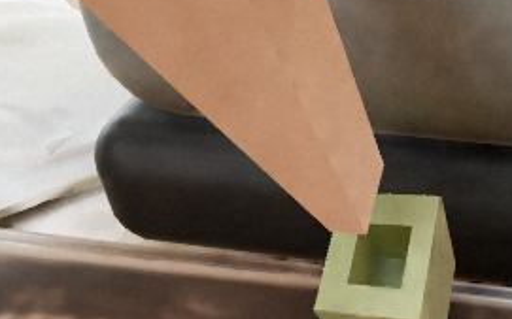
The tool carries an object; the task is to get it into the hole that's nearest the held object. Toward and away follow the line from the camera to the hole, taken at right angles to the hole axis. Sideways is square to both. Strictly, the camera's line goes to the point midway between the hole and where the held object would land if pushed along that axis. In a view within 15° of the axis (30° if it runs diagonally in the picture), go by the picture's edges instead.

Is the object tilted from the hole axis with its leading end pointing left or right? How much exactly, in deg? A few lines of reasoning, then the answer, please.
Leading end at x=357, y=198
30 mm back along its center line: x=299, y=112
If it were straight, that would be at x=315, y=105
The difference has a component of 17.4 px left
At about 5.83 px/mm, that's 17.4 / 5.83 = 3.0 mm
Its tail end leans asin(3.0 / 30) = 6° that way, so its leading end points right
=> Right, 6 degrees
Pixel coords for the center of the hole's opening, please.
x=380, y=254
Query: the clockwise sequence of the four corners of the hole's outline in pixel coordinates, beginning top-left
x=360, y=223, x=412, y=225, x=401, y=288, x=346, y=283
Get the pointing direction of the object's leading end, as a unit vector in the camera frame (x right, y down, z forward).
[0.34, 0.38, 0.86]
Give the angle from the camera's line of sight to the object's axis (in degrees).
36 degrees
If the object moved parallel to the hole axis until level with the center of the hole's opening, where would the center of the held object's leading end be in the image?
x=382, y=253
